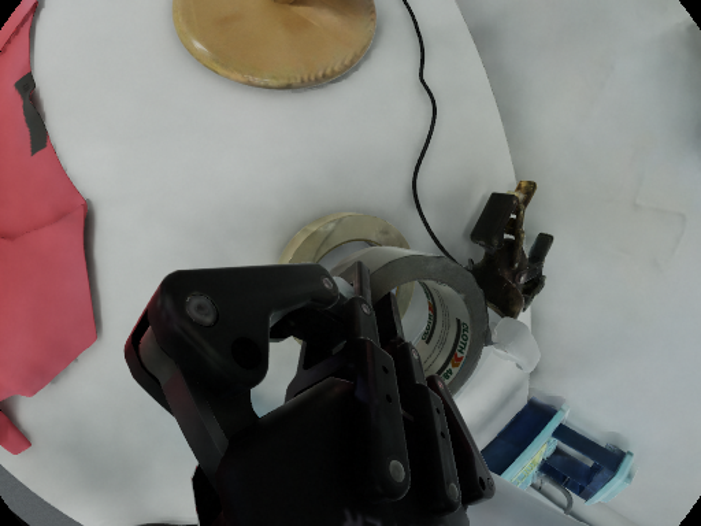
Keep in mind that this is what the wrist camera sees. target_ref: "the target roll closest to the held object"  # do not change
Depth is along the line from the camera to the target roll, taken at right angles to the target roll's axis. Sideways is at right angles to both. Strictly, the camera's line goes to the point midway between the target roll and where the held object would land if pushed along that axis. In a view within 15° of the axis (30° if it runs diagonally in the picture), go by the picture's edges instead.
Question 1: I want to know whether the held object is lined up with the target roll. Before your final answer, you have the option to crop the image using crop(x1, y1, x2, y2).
crop(220, 120, 490, 390)
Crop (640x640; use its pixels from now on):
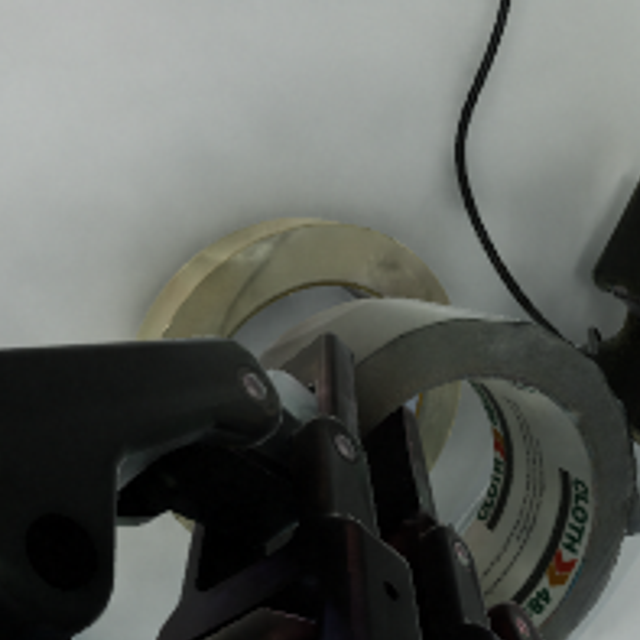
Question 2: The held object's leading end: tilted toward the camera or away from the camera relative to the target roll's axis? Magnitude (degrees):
away, 11°
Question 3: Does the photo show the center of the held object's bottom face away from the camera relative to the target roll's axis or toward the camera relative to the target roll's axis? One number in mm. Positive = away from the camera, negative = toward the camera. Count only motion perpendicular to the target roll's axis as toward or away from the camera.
+8.6
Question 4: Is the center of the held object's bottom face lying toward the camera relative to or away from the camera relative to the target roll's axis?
away
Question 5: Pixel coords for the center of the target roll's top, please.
(320, 404)
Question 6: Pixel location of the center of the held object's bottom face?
(379, 475)
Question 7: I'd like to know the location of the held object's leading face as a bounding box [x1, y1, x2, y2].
[205, 298, 525, 627]
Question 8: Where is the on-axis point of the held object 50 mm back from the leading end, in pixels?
(465, 544)
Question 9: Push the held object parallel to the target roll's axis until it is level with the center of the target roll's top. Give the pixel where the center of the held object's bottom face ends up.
(325, 435)
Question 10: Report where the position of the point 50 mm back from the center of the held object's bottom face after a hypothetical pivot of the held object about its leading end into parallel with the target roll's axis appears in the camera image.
(490, 557)
